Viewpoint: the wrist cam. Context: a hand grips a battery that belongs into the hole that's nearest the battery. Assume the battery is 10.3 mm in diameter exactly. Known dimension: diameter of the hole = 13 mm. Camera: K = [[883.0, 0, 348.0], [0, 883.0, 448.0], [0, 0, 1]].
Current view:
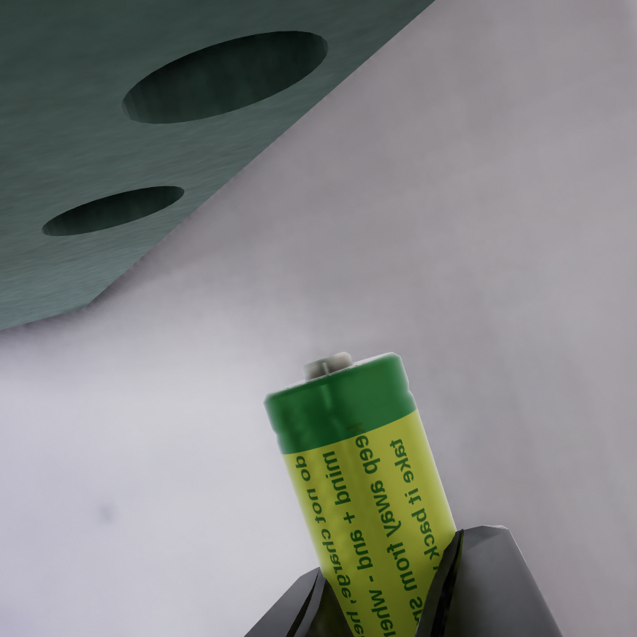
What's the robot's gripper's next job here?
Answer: Shift the battery 6.7 mm toward the camera. Then push it straight in.
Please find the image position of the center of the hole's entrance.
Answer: x=226, y=81
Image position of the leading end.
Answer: x=324, y=358
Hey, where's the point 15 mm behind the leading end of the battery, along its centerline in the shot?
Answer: x=390, y=554
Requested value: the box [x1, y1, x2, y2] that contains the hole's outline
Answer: [122, 31, 327, 123]
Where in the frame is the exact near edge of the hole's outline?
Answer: x=213, y=44
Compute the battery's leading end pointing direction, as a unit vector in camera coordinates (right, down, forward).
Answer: [-0.32, -0.94, -0.13]
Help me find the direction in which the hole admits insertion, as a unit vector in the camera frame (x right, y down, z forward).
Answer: [-0.31, -0.94, -0.12]
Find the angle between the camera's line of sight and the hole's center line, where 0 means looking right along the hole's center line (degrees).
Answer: 73.3°
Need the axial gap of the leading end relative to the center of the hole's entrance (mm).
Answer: 17.8 mm
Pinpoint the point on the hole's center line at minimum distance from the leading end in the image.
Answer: x=317, y=362
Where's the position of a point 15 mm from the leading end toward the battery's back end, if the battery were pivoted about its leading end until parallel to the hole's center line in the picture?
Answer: x=388, y=555
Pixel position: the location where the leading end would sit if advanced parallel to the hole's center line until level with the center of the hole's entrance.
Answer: x=243, y=108
